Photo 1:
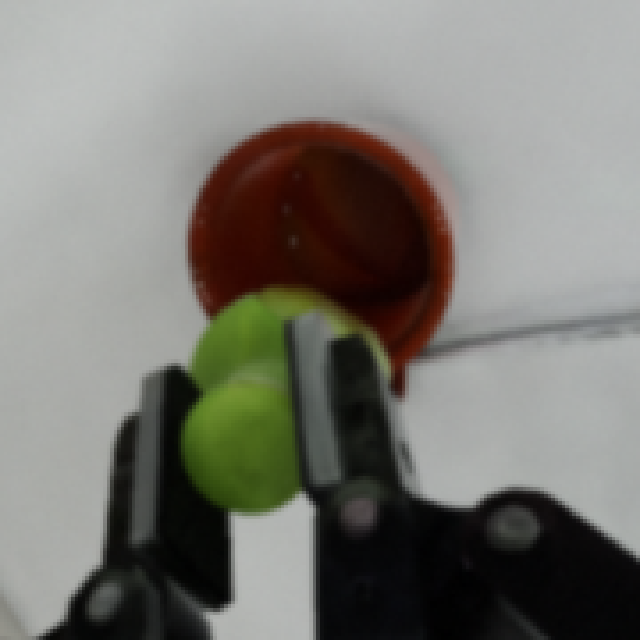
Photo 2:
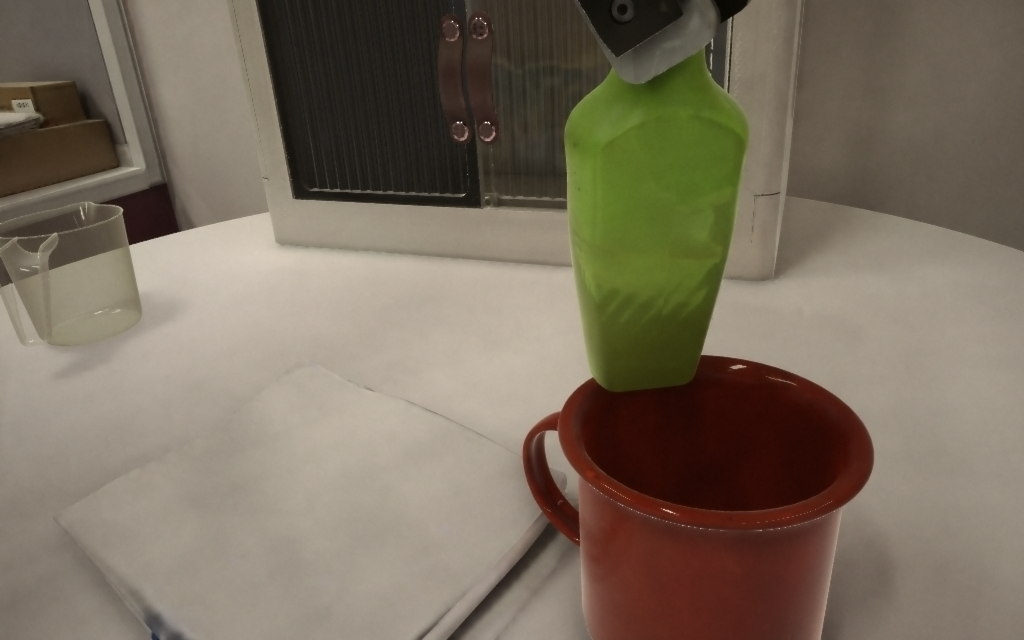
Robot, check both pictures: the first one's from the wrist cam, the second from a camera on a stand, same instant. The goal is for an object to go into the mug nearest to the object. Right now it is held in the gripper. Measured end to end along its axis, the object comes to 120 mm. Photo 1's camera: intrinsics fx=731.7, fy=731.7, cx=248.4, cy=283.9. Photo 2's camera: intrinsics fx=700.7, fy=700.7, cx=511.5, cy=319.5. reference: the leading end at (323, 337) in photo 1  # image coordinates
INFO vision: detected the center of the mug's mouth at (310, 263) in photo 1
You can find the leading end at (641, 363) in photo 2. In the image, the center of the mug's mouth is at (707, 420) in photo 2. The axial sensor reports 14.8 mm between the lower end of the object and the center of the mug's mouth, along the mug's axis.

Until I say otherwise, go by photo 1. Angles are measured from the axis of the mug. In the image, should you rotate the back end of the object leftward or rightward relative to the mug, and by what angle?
Leftward, 9°

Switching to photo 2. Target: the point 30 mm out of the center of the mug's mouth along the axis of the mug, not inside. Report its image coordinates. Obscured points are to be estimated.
(713, 331)

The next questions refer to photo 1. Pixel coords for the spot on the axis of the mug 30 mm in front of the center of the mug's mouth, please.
(280, 288)

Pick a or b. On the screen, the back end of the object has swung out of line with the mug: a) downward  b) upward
b

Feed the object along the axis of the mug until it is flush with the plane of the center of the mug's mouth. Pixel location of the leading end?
(335, 322)

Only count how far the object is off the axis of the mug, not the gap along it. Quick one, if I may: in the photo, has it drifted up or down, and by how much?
Down, 20 mm

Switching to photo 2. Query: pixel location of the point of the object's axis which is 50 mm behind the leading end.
(650, 227)

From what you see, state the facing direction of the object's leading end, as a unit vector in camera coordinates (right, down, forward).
[0.07, 0.77, 0.64]

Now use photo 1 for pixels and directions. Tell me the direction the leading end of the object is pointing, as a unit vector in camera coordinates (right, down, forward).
[0.21, -0.07, 0.98]

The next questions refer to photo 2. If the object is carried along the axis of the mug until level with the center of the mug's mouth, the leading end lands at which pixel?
(640, 404)

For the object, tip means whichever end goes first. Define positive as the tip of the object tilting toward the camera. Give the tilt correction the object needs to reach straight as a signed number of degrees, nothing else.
15

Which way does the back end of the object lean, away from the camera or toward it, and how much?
Toward the camera, 15 degrees.
